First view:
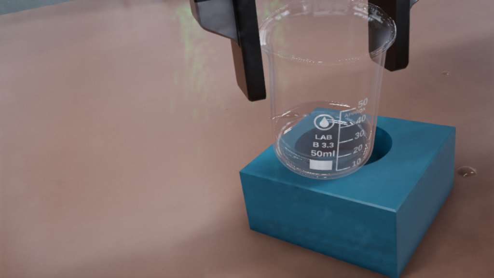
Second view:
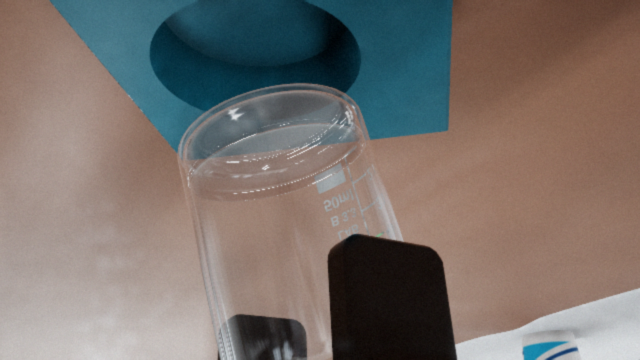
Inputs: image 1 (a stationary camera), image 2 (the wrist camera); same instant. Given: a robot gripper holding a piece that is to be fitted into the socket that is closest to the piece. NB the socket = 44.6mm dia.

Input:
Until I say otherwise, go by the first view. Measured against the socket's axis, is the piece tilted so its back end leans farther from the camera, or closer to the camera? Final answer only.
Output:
closer
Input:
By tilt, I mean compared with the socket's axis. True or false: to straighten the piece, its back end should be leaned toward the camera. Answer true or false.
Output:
false
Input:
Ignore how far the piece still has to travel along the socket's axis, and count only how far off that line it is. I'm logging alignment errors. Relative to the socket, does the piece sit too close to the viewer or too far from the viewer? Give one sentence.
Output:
It sits too close to the viewer.
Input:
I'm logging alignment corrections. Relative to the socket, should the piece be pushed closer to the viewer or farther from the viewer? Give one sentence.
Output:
It should be pushed farther from the viewer.
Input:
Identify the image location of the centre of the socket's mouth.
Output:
(342, 143)
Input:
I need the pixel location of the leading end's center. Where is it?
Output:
(321, 148)
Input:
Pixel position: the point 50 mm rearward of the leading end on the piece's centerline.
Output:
(326, 50)
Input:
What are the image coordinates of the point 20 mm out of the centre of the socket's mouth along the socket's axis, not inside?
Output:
(339, 104)
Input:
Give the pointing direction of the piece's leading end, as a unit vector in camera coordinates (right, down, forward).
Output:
[0.07, 0.74, 0.66]
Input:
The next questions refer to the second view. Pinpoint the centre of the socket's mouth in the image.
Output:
(257, 66)
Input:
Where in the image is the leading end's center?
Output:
(267, 124)
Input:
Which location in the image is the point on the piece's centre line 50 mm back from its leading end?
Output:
(324, 336)
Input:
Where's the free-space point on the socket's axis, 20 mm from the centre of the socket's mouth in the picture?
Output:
(255, 148)
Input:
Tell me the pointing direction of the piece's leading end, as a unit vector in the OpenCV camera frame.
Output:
[-0.27, -0.91, 0.32]
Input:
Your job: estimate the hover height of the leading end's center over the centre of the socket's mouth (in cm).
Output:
0.52 cm
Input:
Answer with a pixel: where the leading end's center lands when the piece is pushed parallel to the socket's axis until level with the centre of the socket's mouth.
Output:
(267, 105)
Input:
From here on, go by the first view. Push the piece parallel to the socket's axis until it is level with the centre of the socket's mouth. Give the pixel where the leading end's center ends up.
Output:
(322, 158)
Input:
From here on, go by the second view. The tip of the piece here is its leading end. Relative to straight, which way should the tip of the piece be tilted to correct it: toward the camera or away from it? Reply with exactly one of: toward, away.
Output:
away
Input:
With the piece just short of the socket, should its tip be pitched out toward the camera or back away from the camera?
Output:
Back away from the camera
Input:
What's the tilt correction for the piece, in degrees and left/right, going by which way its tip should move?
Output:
14° right
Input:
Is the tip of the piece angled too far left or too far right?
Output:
Too far left
